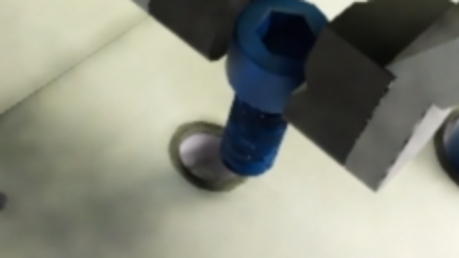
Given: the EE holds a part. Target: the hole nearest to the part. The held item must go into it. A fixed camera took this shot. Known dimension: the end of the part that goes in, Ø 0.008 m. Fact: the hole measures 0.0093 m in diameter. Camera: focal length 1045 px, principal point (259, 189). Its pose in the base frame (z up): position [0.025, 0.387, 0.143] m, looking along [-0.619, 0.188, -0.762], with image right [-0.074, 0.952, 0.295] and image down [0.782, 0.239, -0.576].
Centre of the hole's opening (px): (210, 155)
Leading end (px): (246, 154)
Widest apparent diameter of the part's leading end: 56 px
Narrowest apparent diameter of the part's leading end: 47 px
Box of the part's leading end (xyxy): [218, 130, 274, 179]
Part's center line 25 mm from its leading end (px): (281, 49)
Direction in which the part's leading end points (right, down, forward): [-0.18, 0.49, 0.85]

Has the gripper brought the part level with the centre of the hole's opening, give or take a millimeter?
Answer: No
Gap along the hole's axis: 5.8 mm
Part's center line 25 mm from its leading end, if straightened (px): (304, 33)

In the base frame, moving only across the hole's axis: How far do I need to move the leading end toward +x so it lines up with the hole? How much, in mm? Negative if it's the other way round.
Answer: -3.1

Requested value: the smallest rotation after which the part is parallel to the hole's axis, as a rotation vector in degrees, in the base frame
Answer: [-6, -8, 0]

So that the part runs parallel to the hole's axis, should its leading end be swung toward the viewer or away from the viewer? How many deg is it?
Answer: Toward, 9 deg

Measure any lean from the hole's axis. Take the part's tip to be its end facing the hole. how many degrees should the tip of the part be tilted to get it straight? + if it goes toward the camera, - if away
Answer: +9°

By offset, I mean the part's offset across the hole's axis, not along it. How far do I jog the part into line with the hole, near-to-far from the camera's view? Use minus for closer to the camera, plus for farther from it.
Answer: +2.1 mm

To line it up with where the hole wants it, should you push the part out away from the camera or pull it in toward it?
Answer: Push out

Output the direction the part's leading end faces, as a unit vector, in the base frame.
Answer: [-0.14, 0.10, -0.99]

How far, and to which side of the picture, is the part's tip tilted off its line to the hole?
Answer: 4° to the right

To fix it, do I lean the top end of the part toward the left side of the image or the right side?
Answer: Right side
